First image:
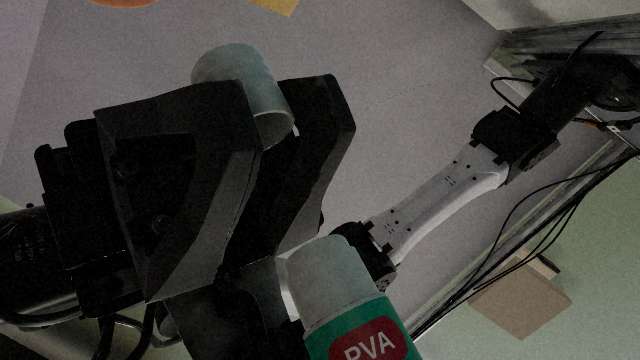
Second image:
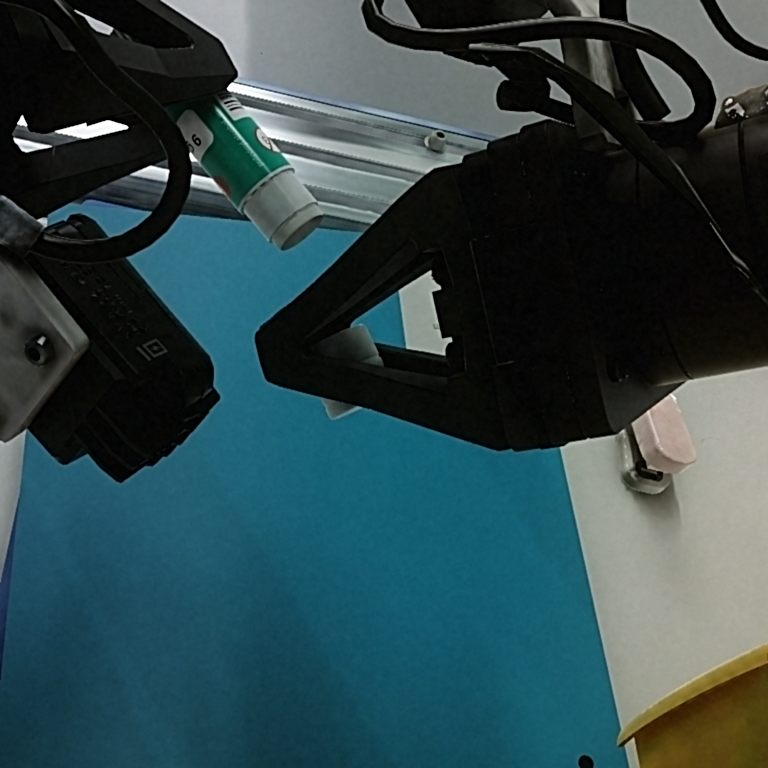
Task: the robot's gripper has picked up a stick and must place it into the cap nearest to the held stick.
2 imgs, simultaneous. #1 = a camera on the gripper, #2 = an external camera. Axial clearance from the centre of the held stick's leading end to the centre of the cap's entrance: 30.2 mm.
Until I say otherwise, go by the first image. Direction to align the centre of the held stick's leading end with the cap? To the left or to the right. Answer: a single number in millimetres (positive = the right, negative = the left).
0
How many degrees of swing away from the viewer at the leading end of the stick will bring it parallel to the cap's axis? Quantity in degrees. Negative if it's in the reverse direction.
-14
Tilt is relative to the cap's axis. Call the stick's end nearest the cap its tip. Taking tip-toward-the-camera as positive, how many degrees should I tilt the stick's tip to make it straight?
14 degrees
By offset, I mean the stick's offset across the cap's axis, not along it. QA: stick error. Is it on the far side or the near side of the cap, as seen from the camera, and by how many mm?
Far side, 5 mm
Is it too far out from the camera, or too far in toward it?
Too far out from the camera, 5 mm.
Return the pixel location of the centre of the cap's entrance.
(257, 135)
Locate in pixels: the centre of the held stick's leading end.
(314, 251)
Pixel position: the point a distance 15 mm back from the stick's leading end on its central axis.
(344, 313)
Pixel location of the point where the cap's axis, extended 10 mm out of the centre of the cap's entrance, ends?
(274, 170)
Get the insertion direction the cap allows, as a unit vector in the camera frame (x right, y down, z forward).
[-0.44, -0.86, 0.26]
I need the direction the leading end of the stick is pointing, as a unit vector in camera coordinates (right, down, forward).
[-0.42, -0.76, 0.49]
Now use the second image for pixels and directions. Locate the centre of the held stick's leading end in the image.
(302, 233)
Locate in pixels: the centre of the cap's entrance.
(332, 339)
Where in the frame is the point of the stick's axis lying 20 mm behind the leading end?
(257, 178)
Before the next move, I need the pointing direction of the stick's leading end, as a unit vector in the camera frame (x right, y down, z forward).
[0.64, 0.77, -0.06]
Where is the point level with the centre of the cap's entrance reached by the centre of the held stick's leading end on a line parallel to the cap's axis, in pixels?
(349, 331)
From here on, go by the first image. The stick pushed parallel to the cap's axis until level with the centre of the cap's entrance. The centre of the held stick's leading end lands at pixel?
(263, 143)
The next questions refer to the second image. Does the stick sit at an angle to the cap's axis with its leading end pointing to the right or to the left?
right
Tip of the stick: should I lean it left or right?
Left.
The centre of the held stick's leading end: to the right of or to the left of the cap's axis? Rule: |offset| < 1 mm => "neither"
right
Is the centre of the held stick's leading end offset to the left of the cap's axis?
no
